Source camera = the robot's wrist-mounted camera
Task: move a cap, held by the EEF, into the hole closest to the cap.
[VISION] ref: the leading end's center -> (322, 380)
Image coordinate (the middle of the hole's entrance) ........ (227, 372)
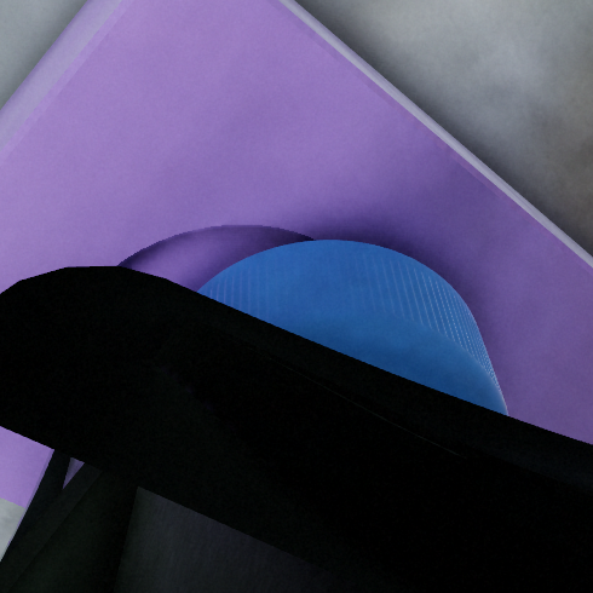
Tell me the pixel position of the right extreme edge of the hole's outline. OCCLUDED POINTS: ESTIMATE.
(386, 323)
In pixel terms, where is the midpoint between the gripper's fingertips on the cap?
(344, 374)
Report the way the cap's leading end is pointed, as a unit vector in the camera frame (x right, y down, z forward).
[-0.05, -0.45, 0.89]
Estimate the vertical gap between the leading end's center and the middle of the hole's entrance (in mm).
4.1 mm
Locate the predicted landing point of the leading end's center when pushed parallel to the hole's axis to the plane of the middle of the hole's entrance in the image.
(313, 355)
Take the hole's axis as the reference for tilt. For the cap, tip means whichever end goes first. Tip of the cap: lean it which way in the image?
Left
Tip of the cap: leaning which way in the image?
Right
